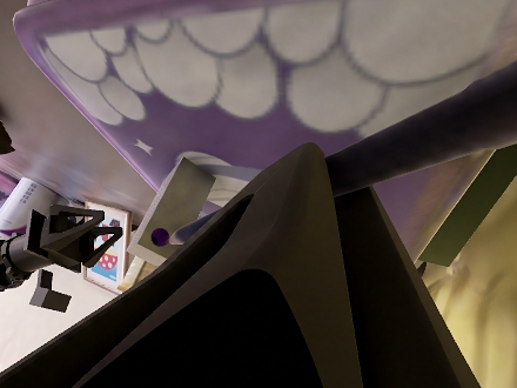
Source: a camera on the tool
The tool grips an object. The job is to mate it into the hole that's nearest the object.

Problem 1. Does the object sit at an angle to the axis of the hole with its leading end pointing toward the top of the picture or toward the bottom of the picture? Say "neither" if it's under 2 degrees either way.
neither
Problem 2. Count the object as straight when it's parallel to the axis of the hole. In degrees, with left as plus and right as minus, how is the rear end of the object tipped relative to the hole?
-3°
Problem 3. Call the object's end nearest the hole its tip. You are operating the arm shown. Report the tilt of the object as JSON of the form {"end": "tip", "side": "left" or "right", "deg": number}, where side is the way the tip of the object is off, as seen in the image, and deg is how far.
{"end": "tip", "side": "left", "deg": 3}
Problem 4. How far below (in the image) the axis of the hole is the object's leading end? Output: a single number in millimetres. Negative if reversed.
2.7
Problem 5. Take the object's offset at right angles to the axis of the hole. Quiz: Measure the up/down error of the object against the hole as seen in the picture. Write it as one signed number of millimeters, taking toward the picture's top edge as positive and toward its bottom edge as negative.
-2.7 mm
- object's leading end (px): [167, 242]
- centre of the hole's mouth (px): [160, 237]
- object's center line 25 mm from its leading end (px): [186, 234]
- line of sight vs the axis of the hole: 15 degrees
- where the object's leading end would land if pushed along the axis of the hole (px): [166, 243]
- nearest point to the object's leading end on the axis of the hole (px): [161, 236]
